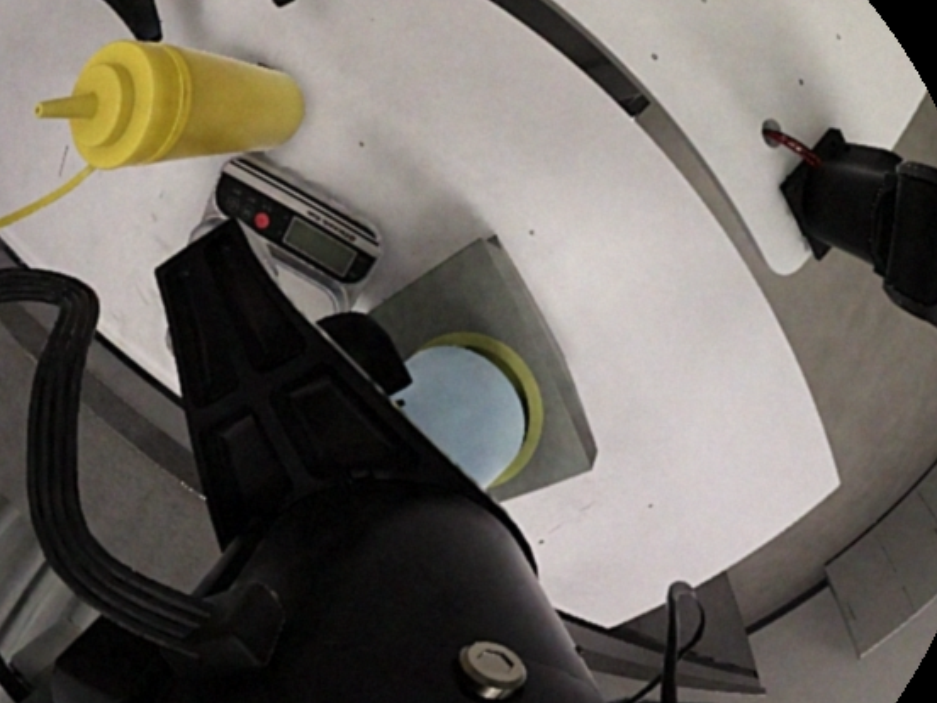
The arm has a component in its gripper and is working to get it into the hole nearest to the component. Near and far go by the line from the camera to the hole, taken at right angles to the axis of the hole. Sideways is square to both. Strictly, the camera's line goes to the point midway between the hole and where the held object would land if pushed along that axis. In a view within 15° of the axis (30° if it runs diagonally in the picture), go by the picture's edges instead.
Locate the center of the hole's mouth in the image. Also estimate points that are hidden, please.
(462, 413)
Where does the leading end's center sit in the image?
(454, 416)
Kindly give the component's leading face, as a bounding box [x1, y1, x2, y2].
[393, 346, 524, 478]
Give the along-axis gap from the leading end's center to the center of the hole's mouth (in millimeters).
17.8 mm
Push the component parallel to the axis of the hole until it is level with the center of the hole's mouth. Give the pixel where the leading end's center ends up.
(467, 410)
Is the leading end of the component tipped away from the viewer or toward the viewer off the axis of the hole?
Toward
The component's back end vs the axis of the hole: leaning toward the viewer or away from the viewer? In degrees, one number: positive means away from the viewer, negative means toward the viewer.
9
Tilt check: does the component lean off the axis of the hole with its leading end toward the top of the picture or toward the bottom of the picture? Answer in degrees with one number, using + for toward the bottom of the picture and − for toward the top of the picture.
-11
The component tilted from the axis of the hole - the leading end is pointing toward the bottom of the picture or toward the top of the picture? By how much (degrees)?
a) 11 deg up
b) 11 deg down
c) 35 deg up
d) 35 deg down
a
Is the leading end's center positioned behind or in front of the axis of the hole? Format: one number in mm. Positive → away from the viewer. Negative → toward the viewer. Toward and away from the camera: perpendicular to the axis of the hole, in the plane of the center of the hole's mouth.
-3.6
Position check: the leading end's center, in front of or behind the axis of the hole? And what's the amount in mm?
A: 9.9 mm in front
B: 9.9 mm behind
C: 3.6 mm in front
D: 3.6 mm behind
C
